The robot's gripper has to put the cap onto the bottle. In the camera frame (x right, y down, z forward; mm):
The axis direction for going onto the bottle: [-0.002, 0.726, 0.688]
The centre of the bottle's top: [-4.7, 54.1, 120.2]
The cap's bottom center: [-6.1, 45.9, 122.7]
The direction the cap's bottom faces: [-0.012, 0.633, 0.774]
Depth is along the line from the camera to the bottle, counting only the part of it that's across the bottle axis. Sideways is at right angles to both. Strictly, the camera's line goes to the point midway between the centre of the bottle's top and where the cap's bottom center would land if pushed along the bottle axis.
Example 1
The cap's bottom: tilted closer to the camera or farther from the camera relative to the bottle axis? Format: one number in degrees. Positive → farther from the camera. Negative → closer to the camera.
7
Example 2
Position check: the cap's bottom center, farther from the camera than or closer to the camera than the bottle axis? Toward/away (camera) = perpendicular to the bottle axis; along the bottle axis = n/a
farther
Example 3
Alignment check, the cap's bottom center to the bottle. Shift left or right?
right
